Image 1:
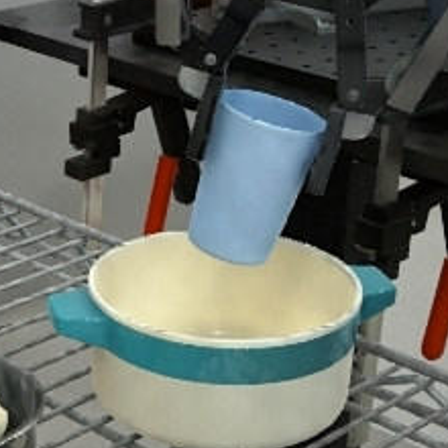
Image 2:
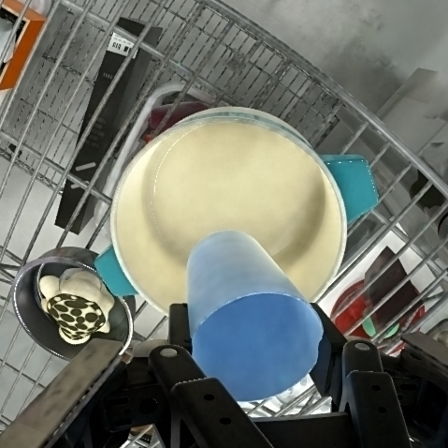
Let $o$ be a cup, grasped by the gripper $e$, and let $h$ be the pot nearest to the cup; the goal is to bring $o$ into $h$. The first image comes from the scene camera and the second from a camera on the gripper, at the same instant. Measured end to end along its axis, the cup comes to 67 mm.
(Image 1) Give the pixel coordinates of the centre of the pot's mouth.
[224, 280]

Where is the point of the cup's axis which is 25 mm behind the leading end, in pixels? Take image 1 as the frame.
[244, 197]

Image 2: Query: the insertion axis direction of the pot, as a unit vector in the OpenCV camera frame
[0.17, -0.50, 0.85]

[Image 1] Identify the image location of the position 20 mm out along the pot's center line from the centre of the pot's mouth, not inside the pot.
[226, 240]

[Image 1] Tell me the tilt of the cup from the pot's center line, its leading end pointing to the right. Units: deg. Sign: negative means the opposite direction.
-14

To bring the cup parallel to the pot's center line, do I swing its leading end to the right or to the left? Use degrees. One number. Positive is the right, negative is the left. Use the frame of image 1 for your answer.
14

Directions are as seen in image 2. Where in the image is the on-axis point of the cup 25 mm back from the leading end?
[235, 292]

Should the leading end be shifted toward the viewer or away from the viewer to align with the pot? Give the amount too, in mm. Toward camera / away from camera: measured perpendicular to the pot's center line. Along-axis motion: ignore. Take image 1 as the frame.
5 mm away

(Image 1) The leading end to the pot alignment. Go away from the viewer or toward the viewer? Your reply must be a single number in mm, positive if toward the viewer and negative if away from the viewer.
-5

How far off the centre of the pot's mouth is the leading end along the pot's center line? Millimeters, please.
18 mm

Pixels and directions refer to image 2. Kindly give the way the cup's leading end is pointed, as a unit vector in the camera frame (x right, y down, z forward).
[-0.07, -0.45, 0.89]

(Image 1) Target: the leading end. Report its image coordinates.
[227, 248]

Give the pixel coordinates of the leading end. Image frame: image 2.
[226, 265]

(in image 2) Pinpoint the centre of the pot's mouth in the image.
[226, 239]

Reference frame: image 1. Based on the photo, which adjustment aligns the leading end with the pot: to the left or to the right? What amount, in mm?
1 mm left

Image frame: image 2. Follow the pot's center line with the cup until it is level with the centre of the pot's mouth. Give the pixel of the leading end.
[228, 247]

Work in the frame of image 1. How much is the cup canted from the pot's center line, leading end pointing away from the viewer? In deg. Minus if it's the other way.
-2

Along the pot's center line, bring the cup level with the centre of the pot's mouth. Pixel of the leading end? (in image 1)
[225, 285]

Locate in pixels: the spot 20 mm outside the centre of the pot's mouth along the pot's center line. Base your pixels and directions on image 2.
[223, 258]
